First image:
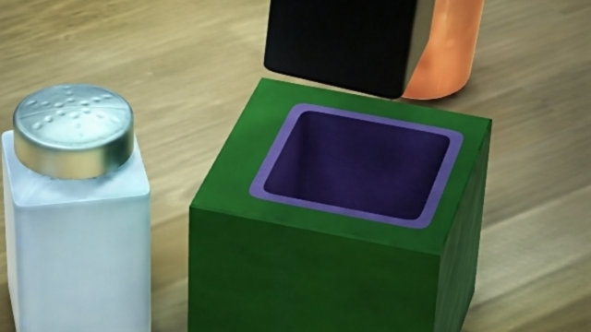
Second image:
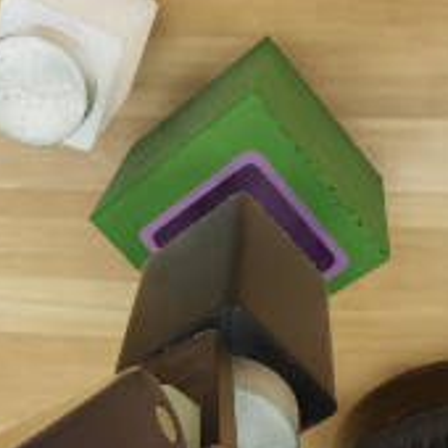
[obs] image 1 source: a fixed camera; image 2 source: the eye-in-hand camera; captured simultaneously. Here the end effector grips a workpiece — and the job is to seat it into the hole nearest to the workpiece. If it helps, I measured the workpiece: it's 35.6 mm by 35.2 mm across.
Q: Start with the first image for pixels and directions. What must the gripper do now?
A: Tilt the workpiece's tail end 3.7° to the left, pivoting on its leading end. Move the workpiece 0.004 m to the right and 0.007 m nearer to the camera. Then push it straight in.
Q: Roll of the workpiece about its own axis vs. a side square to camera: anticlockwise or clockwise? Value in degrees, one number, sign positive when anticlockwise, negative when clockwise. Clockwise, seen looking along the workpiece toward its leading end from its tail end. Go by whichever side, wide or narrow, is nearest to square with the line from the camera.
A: -10.6
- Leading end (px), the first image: [347, 55]
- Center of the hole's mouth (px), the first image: [358, 163]
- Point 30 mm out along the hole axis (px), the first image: [364, 63]
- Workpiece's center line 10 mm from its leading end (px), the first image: [352, 20]
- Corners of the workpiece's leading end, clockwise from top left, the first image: [298, 8], [431, 38], [400, 105], [259, 72]
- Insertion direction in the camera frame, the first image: [-0.04, 0.82, 0.57]
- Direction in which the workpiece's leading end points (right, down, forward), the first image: [-0.10, 0.83, 0.55]
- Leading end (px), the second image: [235, 271]
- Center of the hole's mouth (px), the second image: [243, 249]
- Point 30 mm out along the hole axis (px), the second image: [231, 303]
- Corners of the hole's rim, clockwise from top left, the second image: [147, 236], [251, 159], [339, 262], [235, 328]
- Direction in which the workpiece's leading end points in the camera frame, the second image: [0.07, -0.54, 0.84]
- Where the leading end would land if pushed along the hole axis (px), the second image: [246, 223]
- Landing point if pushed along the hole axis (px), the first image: [342, 146]
